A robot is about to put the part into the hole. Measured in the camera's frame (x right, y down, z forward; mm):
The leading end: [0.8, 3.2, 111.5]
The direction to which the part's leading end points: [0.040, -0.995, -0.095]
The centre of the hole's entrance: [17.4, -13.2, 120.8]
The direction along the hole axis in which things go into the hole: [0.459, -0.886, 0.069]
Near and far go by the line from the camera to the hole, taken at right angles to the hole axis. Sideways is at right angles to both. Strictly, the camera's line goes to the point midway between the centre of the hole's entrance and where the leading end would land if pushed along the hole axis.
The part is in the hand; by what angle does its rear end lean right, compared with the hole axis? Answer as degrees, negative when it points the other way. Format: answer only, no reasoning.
24
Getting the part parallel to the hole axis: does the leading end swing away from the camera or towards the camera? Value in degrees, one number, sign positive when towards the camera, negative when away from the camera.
-11
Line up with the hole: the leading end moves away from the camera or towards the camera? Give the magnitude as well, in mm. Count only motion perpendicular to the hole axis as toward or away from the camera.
Away, 8.1 mm
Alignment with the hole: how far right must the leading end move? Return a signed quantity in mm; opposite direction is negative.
6.8
